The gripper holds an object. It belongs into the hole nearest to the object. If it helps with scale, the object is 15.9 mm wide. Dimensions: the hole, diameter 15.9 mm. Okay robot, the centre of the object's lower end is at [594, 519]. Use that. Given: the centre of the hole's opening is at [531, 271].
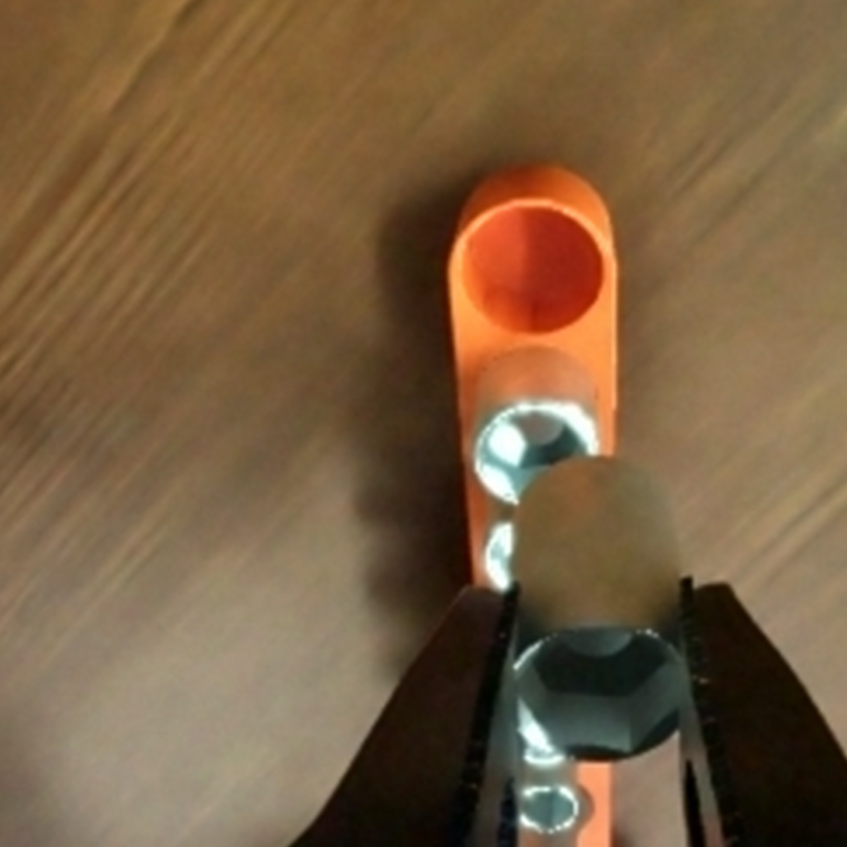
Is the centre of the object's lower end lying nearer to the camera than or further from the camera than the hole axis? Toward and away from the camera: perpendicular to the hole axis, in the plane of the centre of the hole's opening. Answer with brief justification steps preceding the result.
Leading end at [594, 519], hole at [531, 271]
Gap along the axis ≈ 24.9 mm
Pushed straight in, it lands at [590, 380]
Its miss has a component of 107.7 px further from the camera
Scale that way ≈ 7.75 px/mm
Offset = 107.7 / 7.75 = 13.9 mm
So: further

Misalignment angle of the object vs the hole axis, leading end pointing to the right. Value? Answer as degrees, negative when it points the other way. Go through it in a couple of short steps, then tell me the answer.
Leading end at [594, 519]
20 mm back along its center line: [601, 690]
If it were straight, that would be at [600, 684]
The difference has a component of 1.2 px to the right
At about 12.61 px/mm, that's 1.2 / 12.61 = 0.1 mm
Its rear end leans asin(0.1 / 20) = 0° that way
So: 0

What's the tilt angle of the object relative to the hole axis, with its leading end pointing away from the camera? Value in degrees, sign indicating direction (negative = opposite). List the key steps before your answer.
Leading end at [594, 519]
20 mm back along its center line: [601, 690]
If it were straight, that would be at [600, 684]
The difference has a component of 6.2 px further from the camera
At about 9.78 px/mm, that's 6.2 / 9.78 = 0.6 mm
Its rear end leans asin(0.6 / 20) = 2° that way, so its leading end points nearer to the camera
So: -2
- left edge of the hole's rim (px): [459, 270]
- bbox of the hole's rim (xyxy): [460, 207, 602, 334]
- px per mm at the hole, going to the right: 8.9
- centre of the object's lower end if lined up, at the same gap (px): [523, 393]
